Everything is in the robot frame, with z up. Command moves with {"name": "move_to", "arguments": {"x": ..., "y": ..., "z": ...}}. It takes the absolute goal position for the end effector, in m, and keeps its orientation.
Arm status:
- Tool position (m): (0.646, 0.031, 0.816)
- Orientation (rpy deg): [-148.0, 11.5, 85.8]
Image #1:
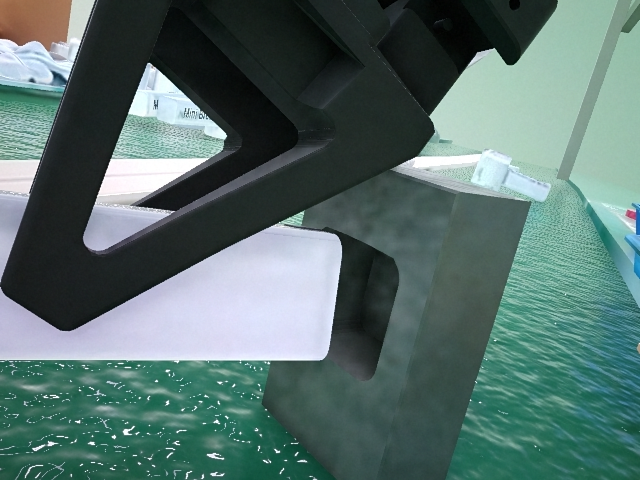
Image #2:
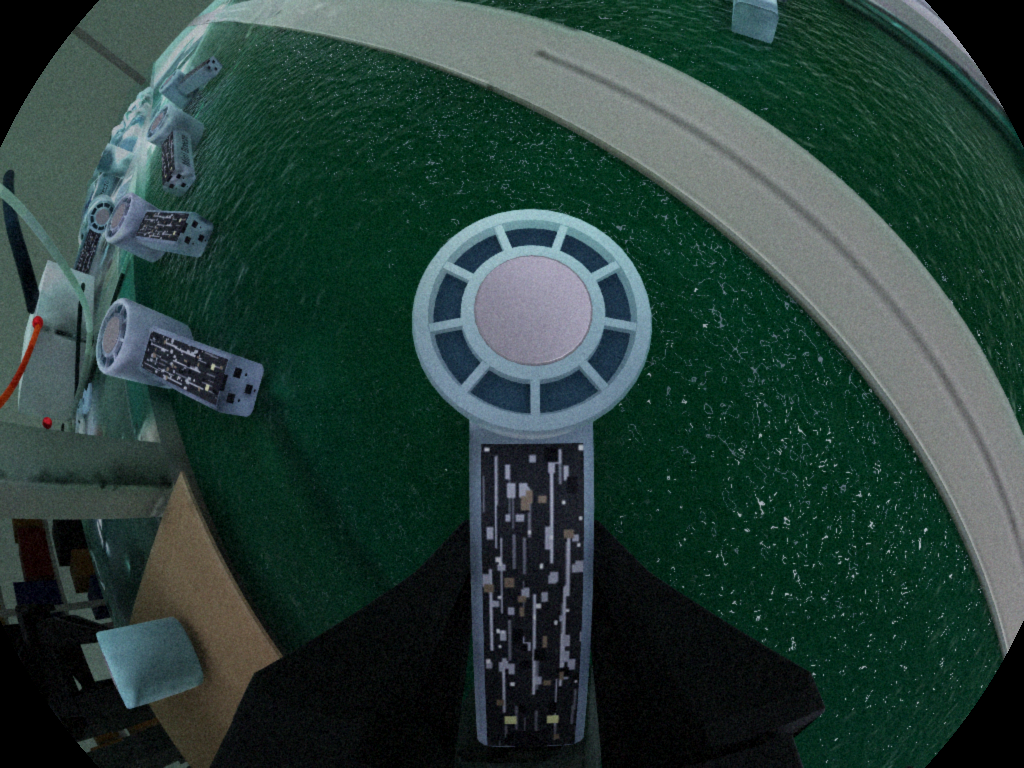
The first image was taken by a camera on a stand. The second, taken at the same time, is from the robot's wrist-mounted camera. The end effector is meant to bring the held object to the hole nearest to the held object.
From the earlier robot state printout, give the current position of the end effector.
(0.646, 0.031, 0.816)
